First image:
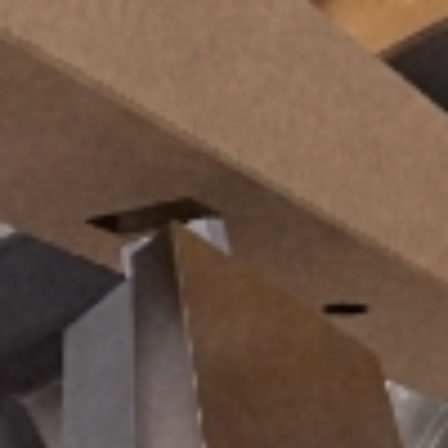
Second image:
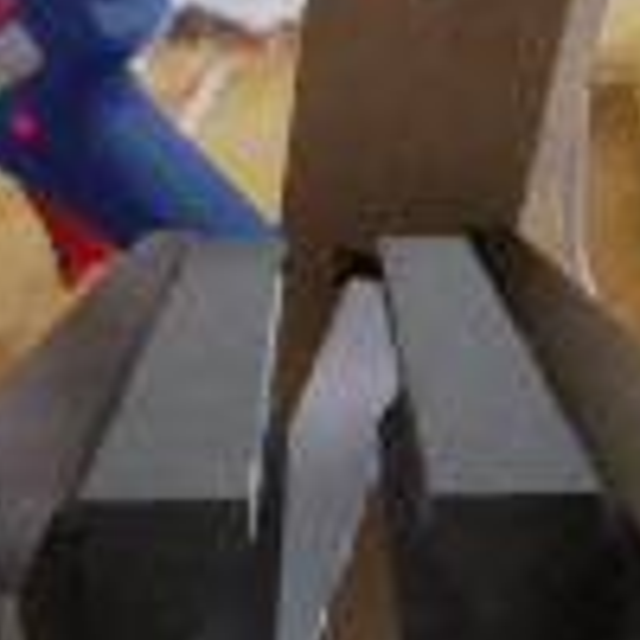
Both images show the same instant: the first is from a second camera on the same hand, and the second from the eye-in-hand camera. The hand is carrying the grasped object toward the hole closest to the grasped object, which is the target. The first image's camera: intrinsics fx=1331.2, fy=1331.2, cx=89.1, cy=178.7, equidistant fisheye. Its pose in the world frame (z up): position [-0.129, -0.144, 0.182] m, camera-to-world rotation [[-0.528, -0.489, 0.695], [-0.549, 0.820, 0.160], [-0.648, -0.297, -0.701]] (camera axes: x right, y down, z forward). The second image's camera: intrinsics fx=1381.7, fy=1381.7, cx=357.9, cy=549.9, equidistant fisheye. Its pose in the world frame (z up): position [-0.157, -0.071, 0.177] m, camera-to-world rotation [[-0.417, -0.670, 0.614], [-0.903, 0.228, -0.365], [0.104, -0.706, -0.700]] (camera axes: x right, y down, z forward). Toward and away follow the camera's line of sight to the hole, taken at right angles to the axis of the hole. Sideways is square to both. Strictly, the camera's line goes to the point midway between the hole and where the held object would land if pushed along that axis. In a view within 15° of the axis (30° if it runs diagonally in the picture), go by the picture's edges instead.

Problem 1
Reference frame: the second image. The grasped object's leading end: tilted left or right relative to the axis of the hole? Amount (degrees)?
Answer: Left, 12°
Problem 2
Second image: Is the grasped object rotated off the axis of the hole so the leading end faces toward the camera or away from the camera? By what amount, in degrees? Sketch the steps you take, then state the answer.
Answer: Leading end at (393, 295)
30 mm back along its center line: (297, 544)
If it were straight, that would be at (256, 475)
The difference has a component of 39.6 px away from the camera
At about 8.19 px/mm, that's 39.6 / 8.19 = 4.8 mm
Its back end leans asin(4.8 / 30) = 9° that way, so its leading end points toward the camera
Answer: Toward, 9°
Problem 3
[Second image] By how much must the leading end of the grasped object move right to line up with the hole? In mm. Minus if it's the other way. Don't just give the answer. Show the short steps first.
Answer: Leading end at (393, 295), hole at (382, 281)
Gap along the axis ≈ 1.5 mm
Pushed straight in, it lands at (399, 288)
Its miss has a component of 17.4 px right
Scale that way ≈ 10.22 px/mm
Offset = 17.4 / 10.22 = 1.7 mm
Answer: -1.7
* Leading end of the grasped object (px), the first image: (170, 232)
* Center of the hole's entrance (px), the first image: (151, 217)
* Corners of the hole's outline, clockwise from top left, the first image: (81, 220), (188, 197), (223, 215), (118, 236)
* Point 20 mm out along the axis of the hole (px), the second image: (296, 390)
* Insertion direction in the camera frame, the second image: [0.39, -0.62, 0.68]
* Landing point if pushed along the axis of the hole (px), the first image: (171, 214)
